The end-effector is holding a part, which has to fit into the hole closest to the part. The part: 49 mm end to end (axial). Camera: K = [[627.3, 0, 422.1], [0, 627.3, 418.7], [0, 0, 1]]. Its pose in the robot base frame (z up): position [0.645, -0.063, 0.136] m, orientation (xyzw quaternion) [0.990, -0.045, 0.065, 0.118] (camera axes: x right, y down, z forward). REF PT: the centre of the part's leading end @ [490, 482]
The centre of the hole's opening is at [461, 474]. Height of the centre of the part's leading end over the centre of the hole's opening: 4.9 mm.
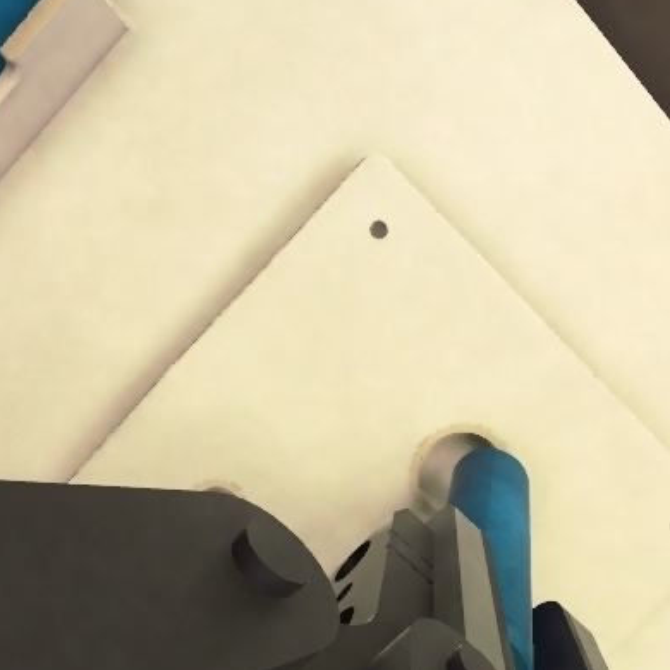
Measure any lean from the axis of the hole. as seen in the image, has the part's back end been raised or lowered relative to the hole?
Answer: it's been lowered.
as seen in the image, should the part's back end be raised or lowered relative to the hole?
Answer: it should be raised.
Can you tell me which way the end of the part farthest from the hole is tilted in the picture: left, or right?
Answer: Left
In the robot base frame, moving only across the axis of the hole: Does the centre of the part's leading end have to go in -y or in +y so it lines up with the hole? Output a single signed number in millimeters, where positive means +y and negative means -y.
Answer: 0.6
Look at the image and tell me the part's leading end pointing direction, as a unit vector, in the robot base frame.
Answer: [0.30, 0.17, -0.94]
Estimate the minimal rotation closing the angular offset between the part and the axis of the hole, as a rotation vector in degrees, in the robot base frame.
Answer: [-10, 17, 0]
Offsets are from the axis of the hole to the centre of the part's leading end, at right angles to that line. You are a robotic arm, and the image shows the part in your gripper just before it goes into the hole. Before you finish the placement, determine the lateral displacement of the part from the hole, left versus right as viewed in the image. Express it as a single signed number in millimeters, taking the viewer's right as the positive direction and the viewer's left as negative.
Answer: +4.9 mm
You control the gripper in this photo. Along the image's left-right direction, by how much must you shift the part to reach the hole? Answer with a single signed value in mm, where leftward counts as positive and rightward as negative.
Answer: +4.9 mm
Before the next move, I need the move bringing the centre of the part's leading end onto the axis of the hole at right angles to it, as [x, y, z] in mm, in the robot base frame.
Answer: [-4.9, 0.6, 0.0]
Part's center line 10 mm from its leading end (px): [487, 509]
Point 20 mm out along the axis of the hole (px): [484, 510]
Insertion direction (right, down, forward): [-0.14, -0.23, 0.96]
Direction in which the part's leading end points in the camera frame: [0.15, -0.40, 0.90]
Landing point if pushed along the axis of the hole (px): [484, 474]
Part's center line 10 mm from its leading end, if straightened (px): [503, 500]
